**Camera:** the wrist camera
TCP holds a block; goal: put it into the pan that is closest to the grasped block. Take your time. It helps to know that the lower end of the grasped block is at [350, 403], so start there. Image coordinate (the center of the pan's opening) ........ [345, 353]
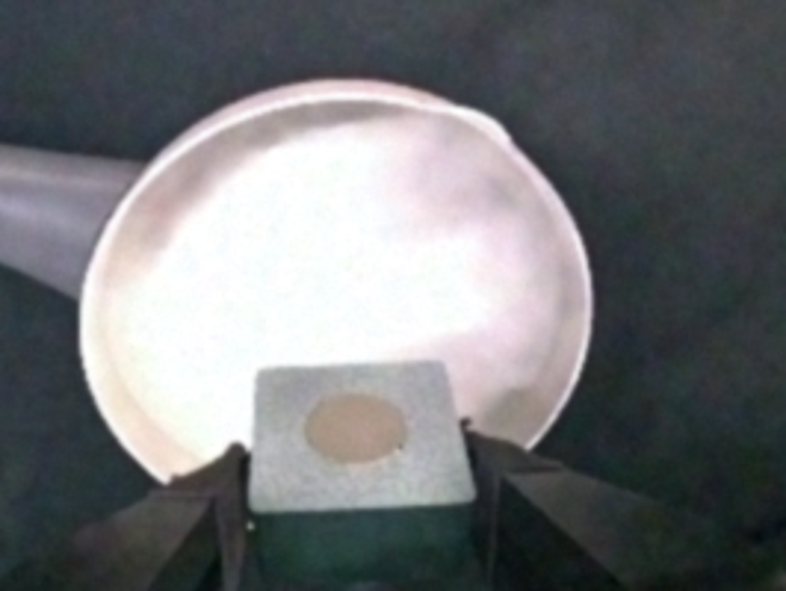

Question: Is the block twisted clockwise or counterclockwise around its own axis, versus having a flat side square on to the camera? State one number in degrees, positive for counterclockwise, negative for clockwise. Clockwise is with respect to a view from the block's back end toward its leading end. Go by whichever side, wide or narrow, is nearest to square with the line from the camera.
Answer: -3

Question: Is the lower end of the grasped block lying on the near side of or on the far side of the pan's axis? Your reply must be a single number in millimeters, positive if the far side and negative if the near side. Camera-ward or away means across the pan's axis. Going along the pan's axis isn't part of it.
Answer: -0.2

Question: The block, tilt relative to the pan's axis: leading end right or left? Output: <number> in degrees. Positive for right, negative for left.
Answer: 1

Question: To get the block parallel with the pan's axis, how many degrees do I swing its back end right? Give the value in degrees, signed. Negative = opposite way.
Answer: 1

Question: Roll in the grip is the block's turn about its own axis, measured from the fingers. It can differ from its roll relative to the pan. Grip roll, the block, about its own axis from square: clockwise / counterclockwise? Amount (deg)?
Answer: 1° clockwise

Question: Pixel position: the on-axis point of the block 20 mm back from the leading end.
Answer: [357, 476]

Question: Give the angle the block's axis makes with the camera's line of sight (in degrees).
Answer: 42

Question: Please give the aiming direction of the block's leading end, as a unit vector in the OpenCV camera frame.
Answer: [-0.02, -0.64, 0.77]

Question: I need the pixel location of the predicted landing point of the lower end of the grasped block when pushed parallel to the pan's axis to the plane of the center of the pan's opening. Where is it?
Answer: [344, 353]

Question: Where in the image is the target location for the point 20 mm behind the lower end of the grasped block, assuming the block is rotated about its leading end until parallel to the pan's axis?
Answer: [359, 470]
